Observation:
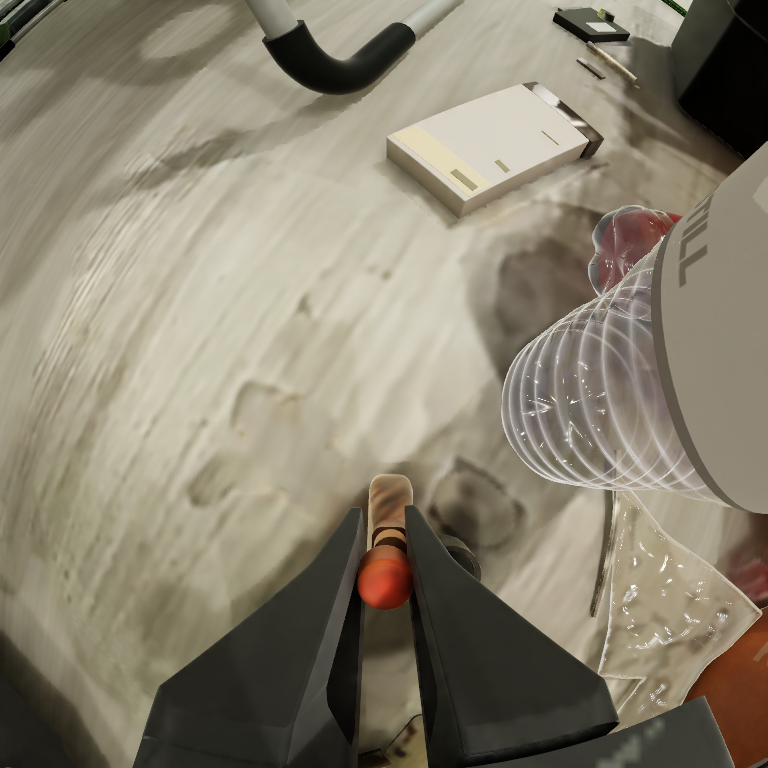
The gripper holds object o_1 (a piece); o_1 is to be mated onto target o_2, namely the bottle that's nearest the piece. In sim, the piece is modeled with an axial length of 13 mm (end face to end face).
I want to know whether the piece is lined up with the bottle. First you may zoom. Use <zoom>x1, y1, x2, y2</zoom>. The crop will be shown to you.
<zoom>340, 520, 440, 620</zoom>
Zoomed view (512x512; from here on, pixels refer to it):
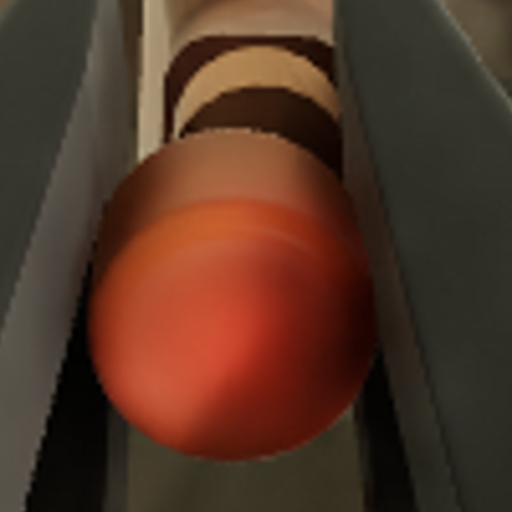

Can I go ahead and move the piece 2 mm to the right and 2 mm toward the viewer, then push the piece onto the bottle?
Yes. It's already straight, so go ahead.
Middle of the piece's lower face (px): (230, 248)
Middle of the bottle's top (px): (261, 172)
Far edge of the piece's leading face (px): (232, 370)
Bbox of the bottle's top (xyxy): [167, 84, 353, 258]
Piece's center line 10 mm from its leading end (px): (232, 316)
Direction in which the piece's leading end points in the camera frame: [0.00, 0.16, 0.99]
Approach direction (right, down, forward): [0.01, 0.16, 0.99]
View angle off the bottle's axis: 15°
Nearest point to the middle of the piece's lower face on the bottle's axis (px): (262, 209)
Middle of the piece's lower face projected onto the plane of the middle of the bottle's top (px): (231, 209)
